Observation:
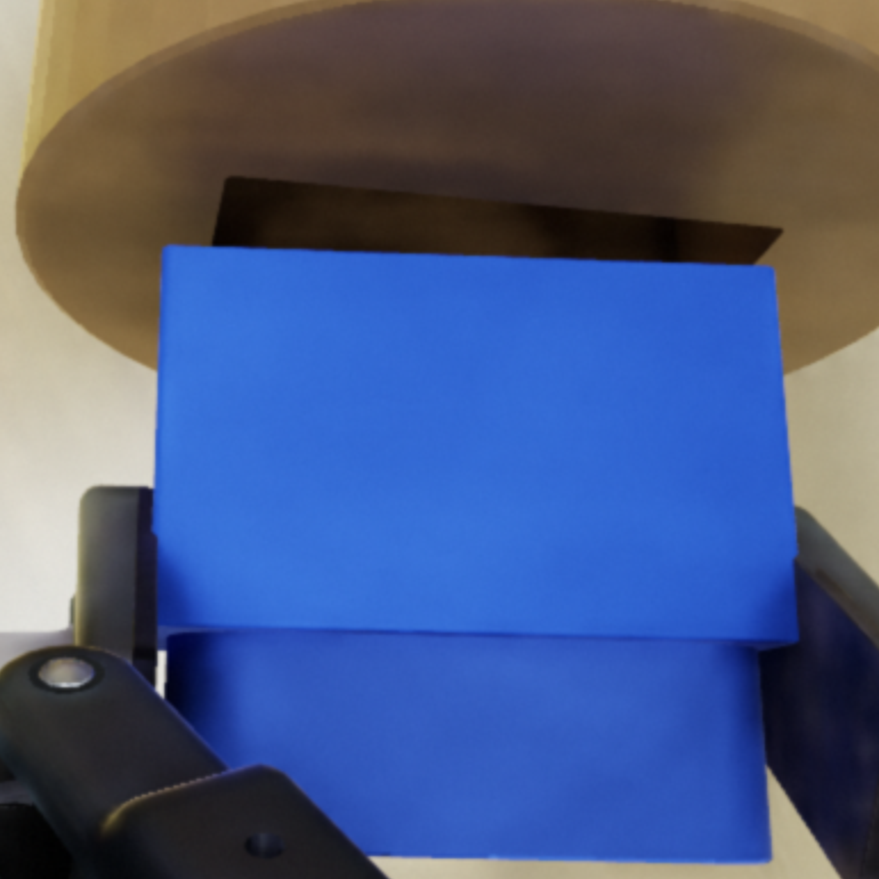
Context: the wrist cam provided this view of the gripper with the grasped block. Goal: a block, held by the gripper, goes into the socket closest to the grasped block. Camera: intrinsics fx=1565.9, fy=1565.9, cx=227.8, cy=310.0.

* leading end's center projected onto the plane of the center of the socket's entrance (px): (444, 219)
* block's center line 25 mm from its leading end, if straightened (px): (447, 514)
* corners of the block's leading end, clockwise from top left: (162, 244), (777, 265), (680, 346), (161, 329)

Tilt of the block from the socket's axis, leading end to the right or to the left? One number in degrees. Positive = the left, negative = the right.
0
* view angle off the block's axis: 73 deg
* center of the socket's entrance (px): (474, 266)

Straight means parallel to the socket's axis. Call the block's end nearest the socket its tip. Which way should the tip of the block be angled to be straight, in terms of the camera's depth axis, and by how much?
Away from the camera, 9°

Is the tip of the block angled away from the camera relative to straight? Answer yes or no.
no
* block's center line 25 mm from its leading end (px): (449, 523)
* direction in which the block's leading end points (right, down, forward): [0.02, -0.96, 0.29]
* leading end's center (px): (445, 299)

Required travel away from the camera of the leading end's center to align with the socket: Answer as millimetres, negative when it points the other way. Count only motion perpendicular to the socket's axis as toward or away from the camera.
11.9

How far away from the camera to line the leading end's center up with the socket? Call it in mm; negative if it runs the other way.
11.9

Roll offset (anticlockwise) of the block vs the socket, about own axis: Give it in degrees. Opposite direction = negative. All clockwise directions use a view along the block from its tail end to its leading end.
3

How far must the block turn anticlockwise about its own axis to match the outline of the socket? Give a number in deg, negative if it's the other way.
-3
